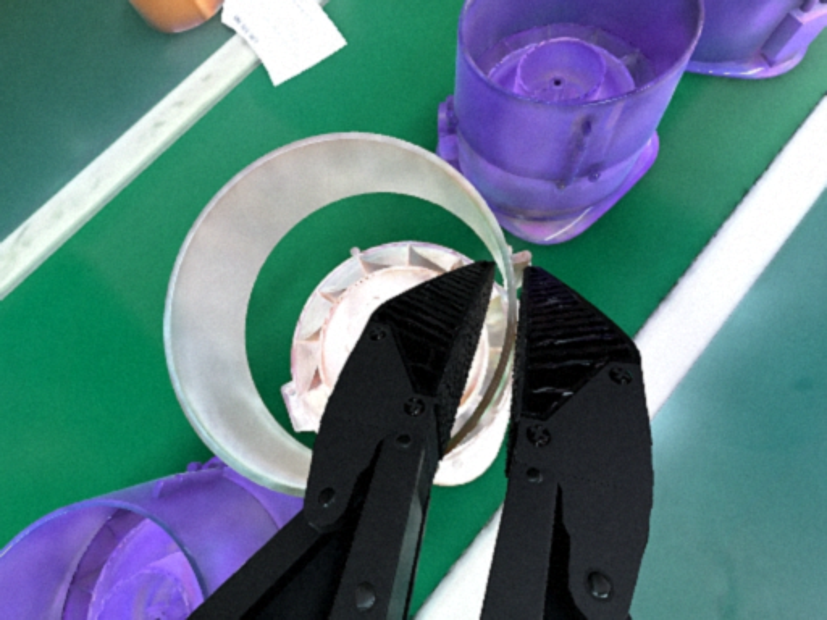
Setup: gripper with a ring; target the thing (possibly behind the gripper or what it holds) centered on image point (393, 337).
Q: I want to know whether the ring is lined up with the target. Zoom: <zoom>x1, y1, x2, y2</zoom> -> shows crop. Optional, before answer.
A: <zoom>150, 140, 600, 590</zoom>
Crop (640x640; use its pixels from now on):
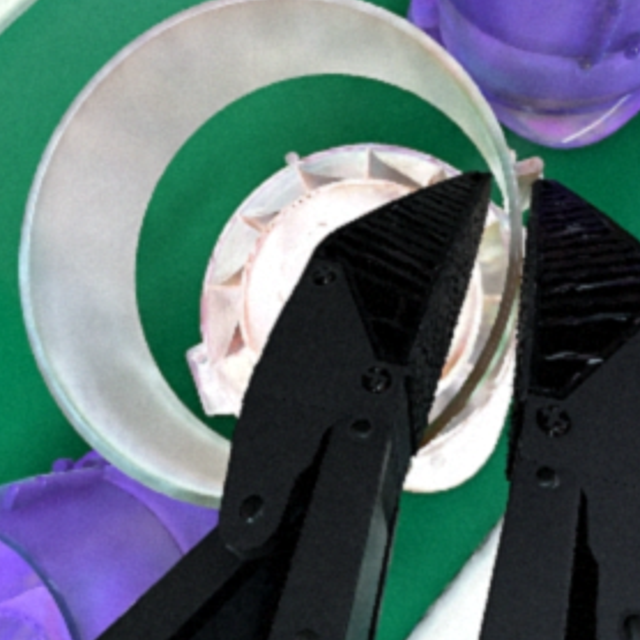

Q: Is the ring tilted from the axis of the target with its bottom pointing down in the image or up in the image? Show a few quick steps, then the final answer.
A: Bottom at (312, 257)
30 mm back along its center line: (279, 242)
If it were straight, that would be at (282, 226)
The difference has a component of 15.2 px down in the image
At about 3.68 px/mm, that's 15.2 / 3.68 = 4.1 mm
Its back end leans asin(4.1 / 30) = 8° that way, so its bottom points up in the image
Answer: Up

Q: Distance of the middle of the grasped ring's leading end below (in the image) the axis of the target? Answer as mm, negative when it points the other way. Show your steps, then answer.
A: Bottom at (312, 257), target at (346, 281)
Gap along the axis ≈ 21.8 mm
Pushed straight on, it lands at (329, 274)
Its miss has a component of 8.1 px up in the image
Scale that way ≈ 2.78 px/mm
Offset = 8.1 / 2.78 = 2.9 mm
Answer: -2.9

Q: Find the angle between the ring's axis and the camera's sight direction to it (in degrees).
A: 19°

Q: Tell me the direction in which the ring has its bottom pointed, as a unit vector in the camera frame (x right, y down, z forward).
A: [0.18, 0.16, 0.97]

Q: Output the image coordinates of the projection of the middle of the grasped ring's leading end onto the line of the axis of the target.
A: (331, 265)
